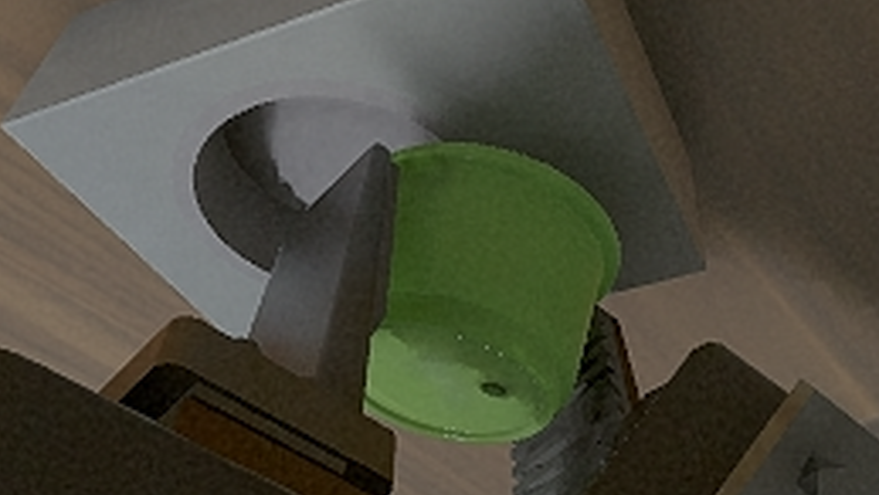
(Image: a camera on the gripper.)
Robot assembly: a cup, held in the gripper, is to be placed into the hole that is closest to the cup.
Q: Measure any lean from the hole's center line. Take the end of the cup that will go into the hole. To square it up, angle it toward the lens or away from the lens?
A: Away from the lens

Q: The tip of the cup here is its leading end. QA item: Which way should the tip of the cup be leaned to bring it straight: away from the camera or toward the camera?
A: The tip should be leaned 6° away from the camera.

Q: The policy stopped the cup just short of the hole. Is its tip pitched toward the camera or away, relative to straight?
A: Its tip is pitched toward the camera.

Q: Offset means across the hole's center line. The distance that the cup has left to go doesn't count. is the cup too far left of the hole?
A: no

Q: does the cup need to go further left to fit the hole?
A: yes

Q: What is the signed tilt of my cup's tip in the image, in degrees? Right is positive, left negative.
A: 9°

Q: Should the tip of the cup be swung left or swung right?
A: It should be swung left.

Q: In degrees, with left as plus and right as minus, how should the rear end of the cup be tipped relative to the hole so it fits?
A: -9°
